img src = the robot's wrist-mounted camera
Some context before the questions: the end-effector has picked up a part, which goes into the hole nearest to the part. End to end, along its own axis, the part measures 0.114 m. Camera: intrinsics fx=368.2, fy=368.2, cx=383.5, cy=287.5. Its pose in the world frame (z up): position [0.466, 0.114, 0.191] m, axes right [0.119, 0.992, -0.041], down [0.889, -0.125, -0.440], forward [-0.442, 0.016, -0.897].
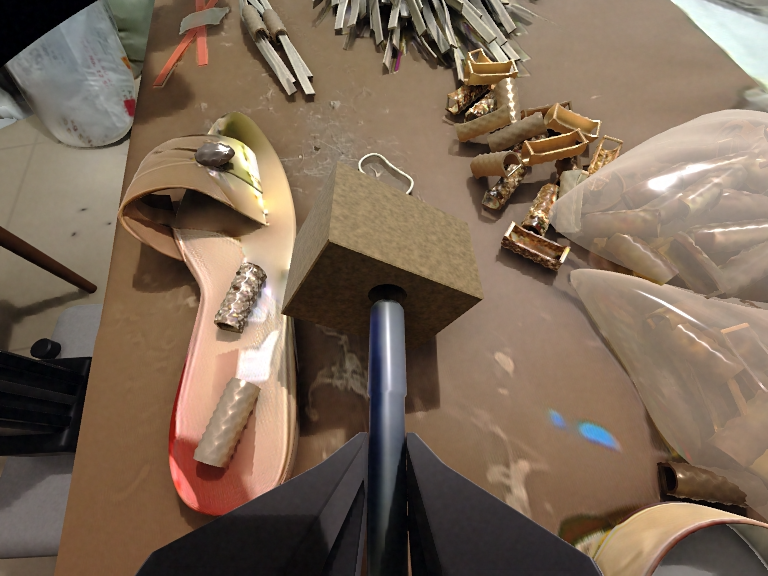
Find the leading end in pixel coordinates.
(387, 305)
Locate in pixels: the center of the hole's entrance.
(387, 295)
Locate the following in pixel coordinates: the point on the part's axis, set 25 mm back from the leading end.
(387, 367)
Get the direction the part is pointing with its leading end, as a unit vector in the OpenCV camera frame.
[0.00, -0.85, 0.52]
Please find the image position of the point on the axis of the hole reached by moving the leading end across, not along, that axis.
(387, 299)
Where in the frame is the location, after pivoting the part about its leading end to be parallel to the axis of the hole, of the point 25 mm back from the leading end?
(388, 364)
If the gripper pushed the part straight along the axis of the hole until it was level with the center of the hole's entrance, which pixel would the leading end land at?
(387, 301)
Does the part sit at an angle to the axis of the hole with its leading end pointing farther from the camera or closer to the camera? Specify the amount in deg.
6 degrees closer
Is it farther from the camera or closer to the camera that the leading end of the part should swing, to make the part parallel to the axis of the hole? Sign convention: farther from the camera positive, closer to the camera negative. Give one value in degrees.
6
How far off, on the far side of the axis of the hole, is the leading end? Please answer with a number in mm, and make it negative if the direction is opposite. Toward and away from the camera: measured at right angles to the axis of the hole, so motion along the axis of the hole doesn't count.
4
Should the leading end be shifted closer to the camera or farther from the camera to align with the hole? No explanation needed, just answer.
closer
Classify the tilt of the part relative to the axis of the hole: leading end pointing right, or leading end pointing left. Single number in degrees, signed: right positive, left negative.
1
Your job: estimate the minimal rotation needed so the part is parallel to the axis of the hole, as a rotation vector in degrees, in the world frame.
[-1, -6, 1]
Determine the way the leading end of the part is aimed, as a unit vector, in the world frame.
[-0.99, 0.12, -0.09]
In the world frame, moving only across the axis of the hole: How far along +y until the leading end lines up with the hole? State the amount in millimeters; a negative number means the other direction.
0
